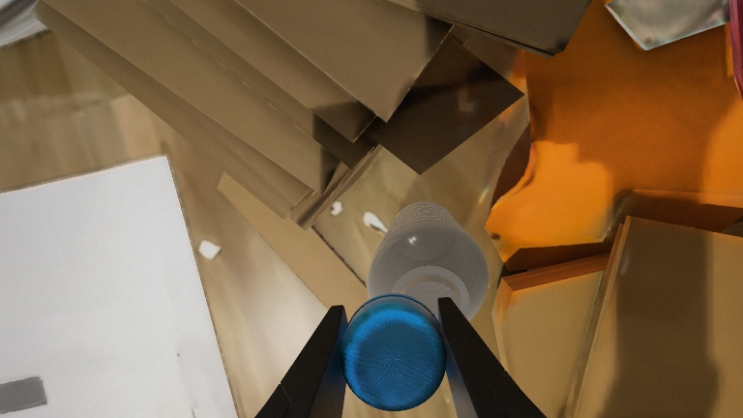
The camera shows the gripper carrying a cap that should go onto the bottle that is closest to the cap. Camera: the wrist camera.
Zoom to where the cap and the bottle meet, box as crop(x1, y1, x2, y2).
crop(280, 198, 500, 418)
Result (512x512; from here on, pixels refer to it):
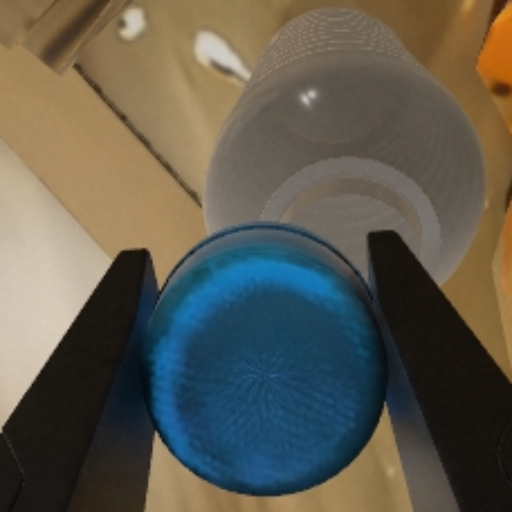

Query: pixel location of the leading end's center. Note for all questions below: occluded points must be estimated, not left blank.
(265, 336)

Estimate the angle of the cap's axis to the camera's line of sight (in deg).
16°

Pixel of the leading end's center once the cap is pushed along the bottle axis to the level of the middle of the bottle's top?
(268, 251)

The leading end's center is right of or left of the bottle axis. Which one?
Left

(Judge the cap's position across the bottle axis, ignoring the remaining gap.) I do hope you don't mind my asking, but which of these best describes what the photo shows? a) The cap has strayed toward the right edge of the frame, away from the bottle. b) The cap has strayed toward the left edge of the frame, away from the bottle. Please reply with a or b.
b

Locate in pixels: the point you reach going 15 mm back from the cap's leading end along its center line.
(264, 371)

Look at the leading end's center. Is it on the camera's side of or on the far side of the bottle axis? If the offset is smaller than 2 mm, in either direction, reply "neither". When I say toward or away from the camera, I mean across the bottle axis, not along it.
Camera's side

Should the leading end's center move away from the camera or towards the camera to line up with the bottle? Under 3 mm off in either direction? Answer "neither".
Away

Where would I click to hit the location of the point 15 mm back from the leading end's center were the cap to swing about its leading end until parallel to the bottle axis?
(264, 390)

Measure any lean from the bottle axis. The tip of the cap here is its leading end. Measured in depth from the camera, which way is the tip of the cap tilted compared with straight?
Away from the camera

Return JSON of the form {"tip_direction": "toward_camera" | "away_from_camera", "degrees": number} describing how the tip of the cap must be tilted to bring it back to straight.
{"tip_direction": "toward_camera", "degrees": 9}

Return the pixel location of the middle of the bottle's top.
(348, 267)

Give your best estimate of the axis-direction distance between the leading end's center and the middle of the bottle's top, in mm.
32.6 mm
